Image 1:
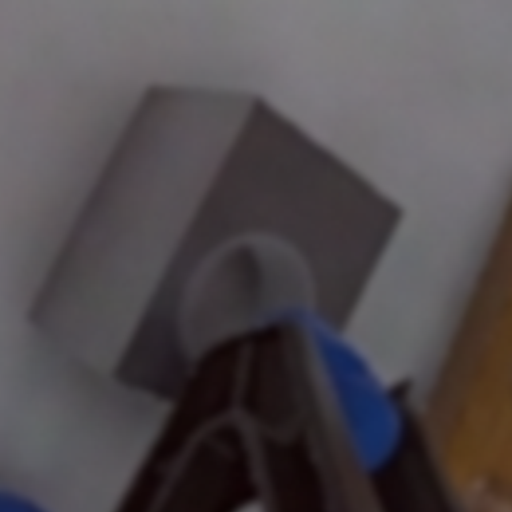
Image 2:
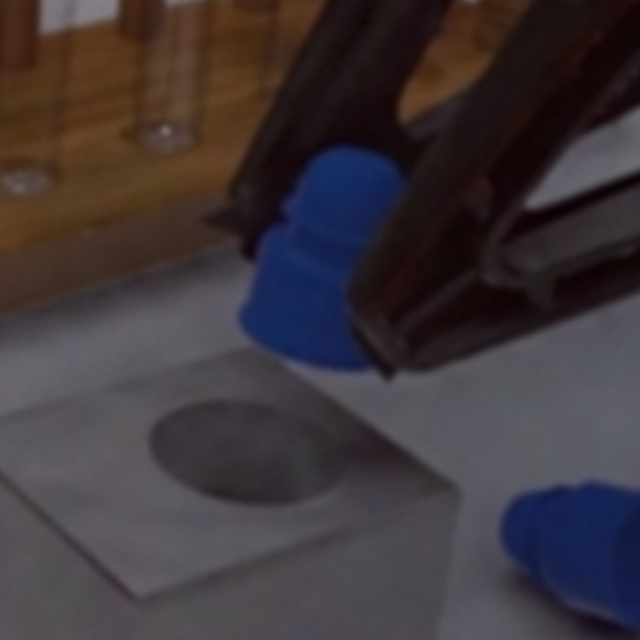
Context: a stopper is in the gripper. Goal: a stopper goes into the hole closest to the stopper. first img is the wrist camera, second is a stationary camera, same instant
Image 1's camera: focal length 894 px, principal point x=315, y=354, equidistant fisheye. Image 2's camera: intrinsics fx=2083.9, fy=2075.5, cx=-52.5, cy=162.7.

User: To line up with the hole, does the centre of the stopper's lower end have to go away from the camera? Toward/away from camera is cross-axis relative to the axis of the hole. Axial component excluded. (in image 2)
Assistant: No
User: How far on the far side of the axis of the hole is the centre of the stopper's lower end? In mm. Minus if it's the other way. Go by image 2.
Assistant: 1.3
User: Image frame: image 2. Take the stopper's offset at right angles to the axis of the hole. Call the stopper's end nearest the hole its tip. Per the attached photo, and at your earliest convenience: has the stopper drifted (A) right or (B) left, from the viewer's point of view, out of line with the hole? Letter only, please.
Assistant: A
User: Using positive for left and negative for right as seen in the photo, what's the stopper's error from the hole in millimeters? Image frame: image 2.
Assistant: -5.4 mm
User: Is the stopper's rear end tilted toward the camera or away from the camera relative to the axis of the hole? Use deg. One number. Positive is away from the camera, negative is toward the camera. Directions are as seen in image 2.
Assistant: 4.8
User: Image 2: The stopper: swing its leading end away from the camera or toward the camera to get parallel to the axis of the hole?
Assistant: Away
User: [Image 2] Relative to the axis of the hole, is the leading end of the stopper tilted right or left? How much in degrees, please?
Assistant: Left, 6.6 degrees
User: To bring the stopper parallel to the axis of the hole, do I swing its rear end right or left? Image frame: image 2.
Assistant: Left
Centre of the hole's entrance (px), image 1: x=248, y=315
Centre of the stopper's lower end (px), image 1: x=280, y=369
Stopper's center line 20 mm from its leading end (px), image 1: x=372, y=444
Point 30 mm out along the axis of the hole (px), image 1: x=394, y=380
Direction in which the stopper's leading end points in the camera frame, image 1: [-0.54, -0.40, 0.74]
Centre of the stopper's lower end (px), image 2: x=314, y=336
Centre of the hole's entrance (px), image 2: x=246, y=450
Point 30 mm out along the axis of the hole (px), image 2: x=279, y=199
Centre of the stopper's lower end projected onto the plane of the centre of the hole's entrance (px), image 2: x=298, y=452
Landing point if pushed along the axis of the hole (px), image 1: x=219, y=338
